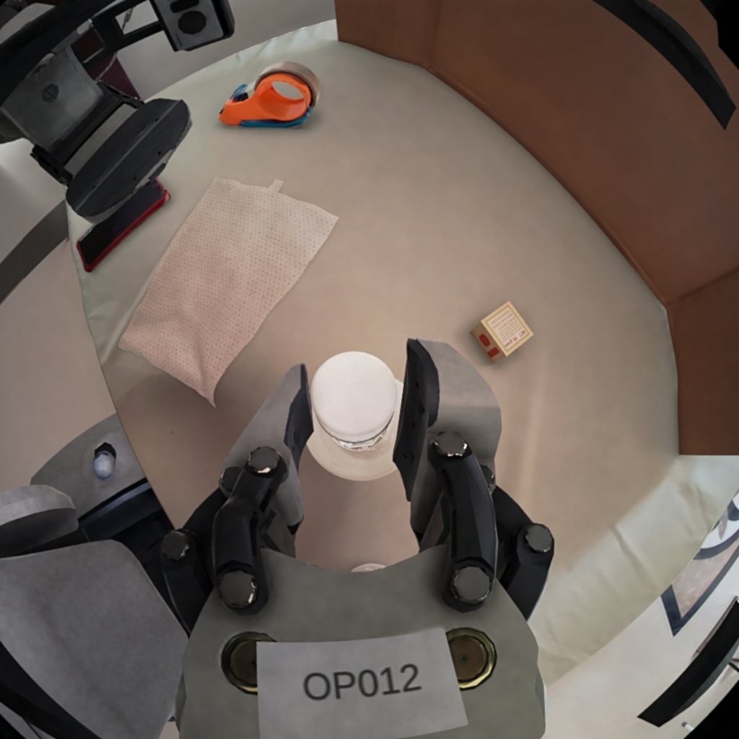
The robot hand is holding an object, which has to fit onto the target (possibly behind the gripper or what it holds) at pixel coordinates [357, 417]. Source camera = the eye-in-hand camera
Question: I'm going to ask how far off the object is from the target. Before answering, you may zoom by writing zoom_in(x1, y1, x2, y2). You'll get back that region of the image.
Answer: zoom_in(290, 320, 450, 480)
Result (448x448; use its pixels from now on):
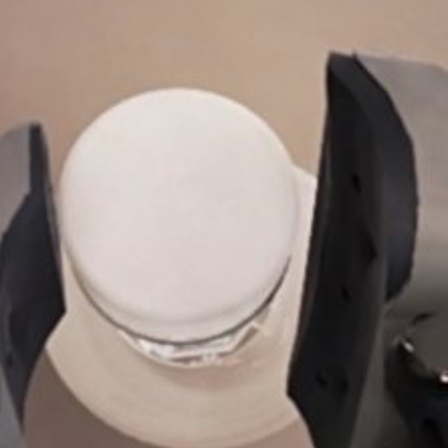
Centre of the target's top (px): (187, 273)
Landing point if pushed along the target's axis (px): (181, 238)
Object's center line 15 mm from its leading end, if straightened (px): (176, 225)
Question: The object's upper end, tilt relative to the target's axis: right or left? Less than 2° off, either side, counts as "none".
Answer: none
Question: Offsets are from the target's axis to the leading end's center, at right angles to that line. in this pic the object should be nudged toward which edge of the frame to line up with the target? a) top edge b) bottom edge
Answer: b
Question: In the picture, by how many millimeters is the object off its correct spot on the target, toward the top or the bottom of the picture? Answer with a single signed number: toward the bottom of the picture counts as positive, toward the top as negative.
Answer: -5.2 mm
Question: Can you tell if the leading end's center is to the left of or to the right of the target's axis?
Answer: Left
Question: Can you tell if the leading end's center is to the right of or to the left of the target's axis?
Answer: Left
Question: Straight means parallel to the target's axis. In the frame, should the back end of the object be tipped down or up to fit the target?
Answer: down
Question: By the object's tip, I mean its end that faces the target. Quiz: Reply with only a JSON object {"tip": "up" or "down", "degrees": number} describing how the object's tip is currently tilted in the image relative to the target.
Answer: {"tip": "down", "degrees": 8}
